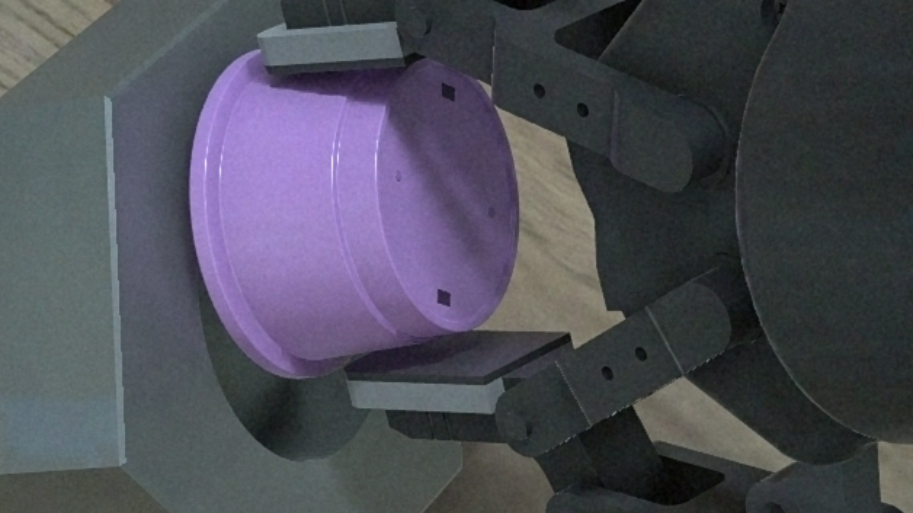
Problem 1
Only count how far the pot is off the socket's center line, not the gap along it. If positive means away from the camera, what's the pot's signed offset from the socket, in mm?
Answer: -7.9 mm
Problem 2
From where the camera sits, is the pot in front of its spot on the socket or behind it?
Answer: in front
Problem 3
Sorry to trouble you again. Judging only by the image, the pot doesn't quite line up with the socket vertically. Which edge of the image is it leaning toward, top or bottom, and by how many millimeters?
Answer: Top, 14.2 mm
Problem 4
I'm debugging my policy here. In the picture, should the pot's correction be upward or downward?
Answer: Downward
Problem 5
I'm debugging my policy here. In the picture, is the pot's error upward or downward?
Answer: Upward
